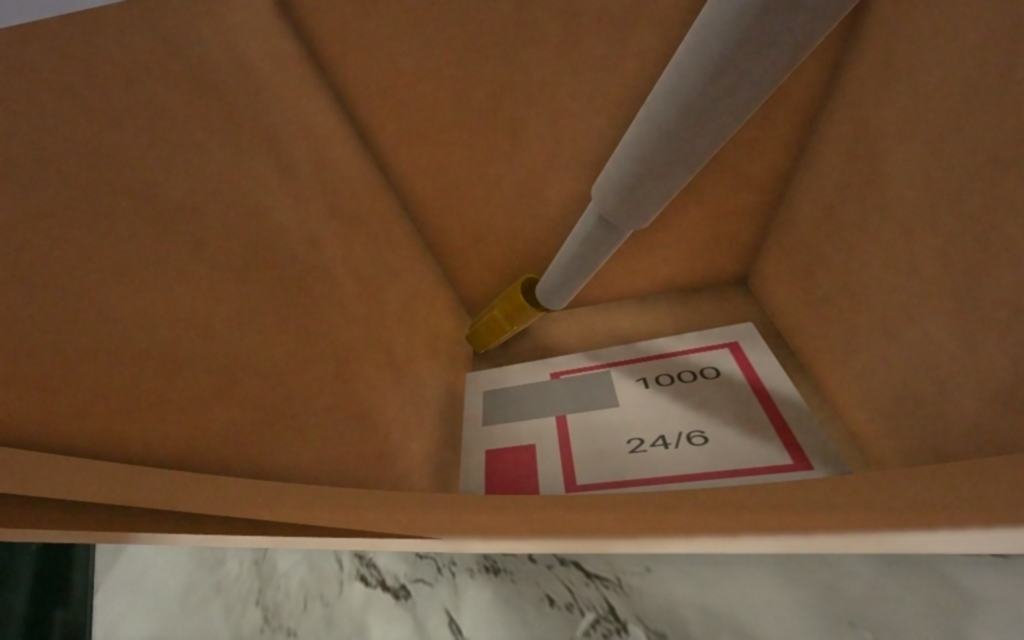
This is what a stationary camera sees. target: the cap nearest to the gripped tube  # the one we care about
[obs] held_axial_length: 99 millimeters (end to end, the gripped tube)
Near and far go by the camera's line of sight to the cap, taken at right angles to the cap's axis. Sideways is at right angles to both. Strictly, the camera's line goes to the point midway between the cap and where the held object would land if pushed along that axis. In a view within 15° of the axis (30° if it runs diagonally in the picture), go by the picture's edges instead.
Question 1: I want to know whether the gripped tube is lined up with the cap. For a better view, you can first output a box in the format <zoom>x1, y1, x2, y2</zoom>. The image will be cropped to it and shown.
<zoom>450, 120, 710, 380</zoom>
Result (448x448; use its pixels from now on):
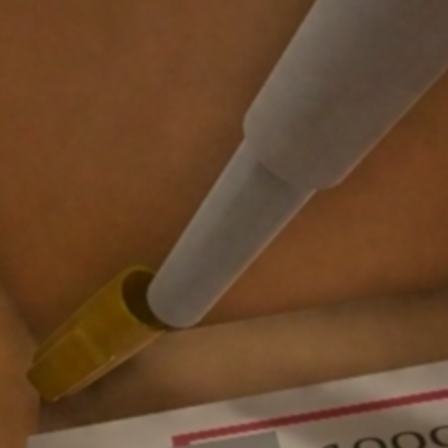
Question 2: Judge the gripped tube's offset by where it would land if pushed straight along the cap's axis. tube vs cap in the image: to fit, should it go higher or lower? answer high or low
high
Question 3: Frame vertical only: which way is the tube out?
Toward the bottom
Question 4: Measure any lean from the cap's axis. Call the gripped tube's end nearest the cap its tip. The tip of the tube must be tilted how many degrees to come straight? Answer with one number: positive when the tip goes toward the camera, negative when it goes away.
+9.1°
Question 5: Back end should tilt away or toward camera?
away
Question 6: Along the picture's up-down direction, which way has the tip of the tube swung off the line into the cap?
Downward
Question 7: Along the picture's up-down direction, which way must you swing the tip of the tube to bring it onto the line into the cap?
Upward
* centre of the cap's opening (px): (148, 297)
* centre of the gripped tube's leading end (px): (175, 300)
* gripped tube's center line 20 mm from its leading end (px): (258, 192)
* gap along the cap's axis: 4.9 mm
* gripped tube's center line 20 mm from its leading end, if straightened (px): (300, 209)
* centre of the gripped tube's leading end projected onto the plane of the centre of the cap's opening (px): (153, 316)
